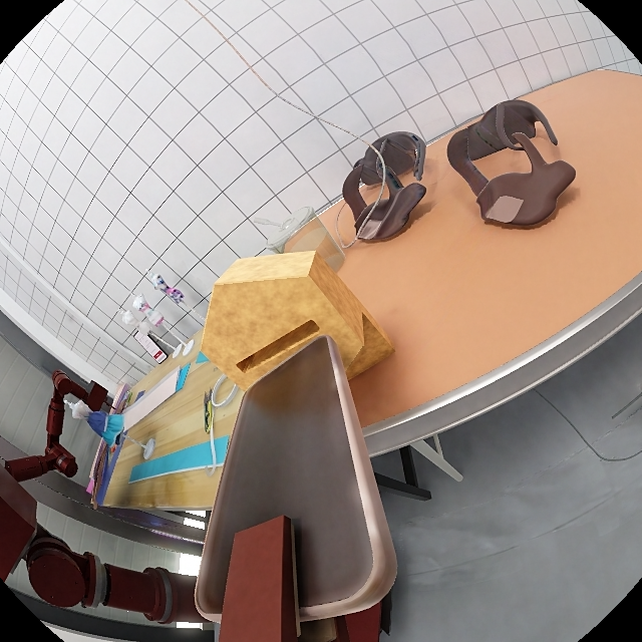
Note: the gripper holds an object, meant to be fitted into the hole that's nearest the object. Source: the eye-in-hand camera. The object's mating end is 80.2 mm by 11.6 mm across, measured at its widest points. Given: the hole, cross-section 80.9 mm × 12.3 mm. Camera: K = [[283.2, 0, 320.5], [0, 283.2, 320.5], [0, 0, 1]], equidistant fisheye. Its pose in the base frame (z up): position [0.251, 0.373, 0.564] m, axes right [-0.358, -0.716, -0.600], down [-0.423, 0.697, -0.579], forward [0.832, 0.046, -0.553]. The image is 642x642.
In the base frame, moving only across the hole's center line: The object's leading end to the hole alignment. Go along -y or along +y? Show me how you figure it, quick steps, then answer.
Move right ≈ -12.8 mm, along [-0.39, -0.46, -0.80]
Move farther from the camera ≈ 0.5 mm, along [0.21, 0.79, -0.57]
y: -12.8 × -0.46 + 0.5 × 0.79 = 6.3 mm
Answer: +y

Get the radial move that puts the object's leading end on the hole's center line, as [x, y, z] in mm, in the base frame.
[5.1, 6.4, 9.9]

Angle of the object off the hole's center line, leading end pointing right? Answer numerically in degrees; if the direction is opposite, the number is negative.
-4

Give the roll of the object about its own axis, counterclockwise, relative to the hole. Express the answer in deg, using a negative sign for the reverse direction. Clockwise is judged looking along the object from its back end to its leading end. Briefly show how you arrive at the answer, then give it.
Across its leading end, its midline runs from (255, 388) to (324, 339)
Matched to the hole, that would run from (255, 388) to (324, 340)
So it's rolled about 1° counterclockwise
Answer: 1

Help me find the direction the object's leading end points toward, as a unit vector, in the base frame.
[0.95, -0.15, -0.28]

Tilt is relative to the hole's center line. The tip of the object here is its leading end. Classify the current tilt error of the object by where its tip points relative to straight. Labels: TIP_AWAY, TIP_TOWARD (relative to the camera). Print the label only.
TIP_AWAY

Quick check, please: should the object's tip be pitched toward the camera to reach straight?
Yes

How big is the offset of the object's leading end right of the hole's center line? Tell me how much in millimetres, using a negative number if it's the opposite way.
12.8
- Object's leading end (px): (288, 365)
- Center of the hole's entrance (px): (274, 349)
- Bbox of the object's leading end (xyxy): [250, 334, 328, 393]
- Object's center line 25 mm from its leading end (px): (286, 384)
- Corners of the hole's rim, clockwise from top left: (235, 364), (312, 318), (322, 331), (245, 374)
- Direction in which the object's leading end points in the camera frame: [-0.07, -0.34, 0.94]
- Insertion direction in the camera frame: [0.08, -0.53, 0.84]
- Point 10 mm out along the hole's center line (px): (272, 357)
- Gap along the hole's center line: 13.4 mm
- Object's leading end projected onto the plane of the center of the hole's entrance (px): (291, 354)
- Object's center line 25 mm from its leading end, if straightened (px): (281, 390)
